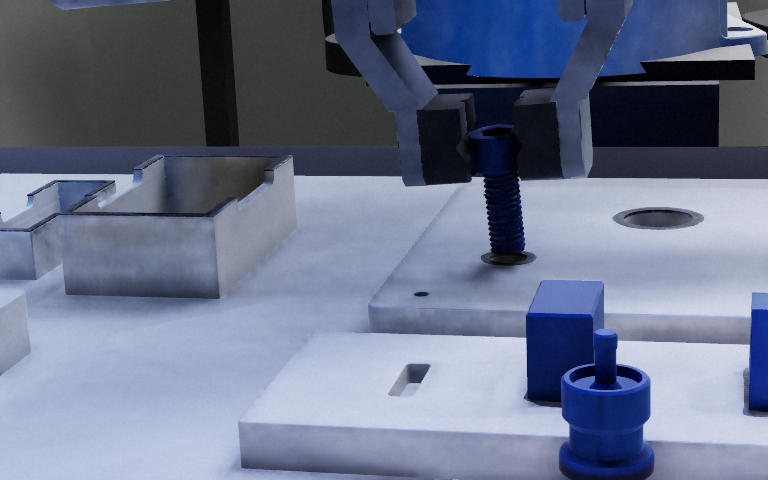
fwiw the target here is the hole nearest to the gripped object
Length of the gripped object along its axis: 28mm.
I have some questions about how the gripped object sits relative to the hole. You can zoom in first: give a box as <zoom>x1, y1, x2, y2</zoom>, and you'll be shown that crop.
<zoom>430, 150, 610, 330</zoom>
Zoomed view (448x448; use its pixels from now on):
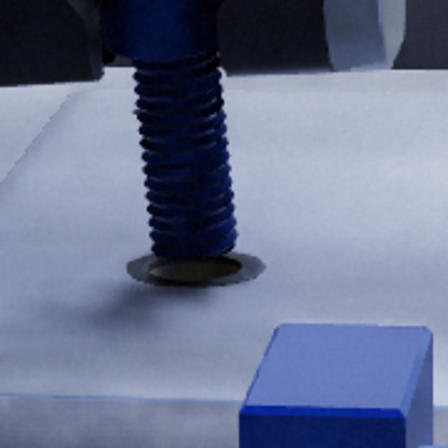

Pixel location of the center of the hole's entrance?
(194, 267)

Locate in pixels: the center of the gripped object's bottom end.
(195, 247)

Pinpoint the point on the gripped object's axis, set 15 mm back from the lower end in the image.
(178, 92)

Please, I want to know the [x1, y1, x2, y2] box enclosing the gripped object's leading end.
[150, 232, 239, 263]

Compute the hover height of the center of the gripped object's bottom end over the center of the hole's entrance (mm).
3.0 mm

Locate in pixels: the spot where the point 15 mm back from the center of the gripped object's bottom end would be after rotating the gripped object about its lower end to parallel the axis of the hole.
(190, 88)

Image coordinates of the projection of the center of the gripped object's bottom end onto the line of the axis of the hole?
(194, 235)

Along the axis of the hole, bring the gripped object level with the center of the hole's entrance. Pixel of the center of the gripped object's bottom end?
(195, 279)

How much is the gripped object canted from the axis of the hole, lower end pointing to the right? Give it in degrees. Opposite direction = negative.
4.2

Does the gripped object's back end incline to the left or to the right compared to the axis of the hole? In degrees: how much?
left, 4.2 deg

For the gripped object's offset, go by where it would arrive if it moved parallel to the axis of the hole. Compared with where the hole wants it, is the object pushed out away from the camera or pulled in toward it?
Pulled in

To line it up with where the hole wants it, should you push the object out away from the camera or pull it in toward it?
Push out
